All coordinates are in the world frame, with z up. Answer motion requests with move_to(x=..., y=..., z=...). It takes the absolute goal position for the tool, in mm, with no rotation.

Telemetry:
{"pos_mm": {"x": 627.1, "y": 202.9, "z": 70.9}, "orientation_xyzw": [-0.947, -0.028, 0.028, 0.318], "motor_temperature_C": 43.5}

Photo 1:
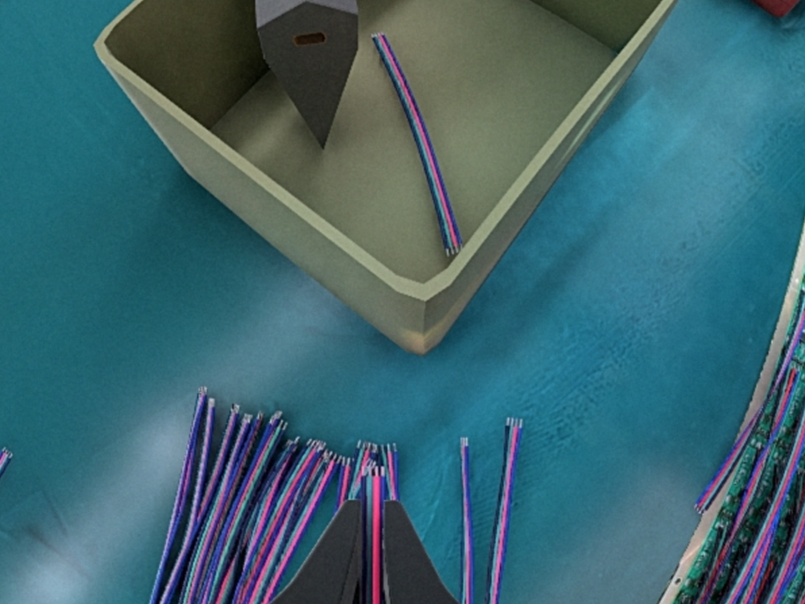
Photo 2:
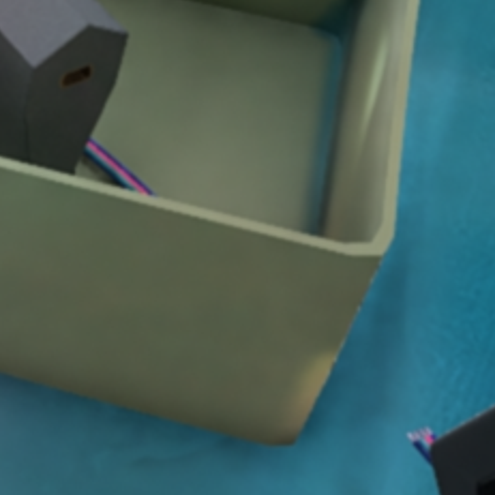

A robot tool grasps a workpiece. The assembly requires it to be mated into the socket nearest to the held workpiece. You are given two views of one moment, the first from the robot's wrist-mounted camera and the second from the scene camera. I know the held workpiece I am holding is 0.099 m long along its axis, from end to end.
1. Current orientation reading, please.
[-0.947, -0.028, 0.028, 0.318]

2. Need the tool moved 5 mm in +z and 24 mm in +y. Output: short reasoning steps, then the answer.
Now at {"x": 627.1, "y": 202.9, "z": 70.9}
Move by {"x": 0.0, "y": 24.0, "z": 5.0}
x: 627.1 + 0.0 = 627.1
y: 202.9 + 24.0 = 226.9
z: 70.9 + 5.0 = 75.9
Final answer: move_to(x=627.1, y=226.9, z=75.9)
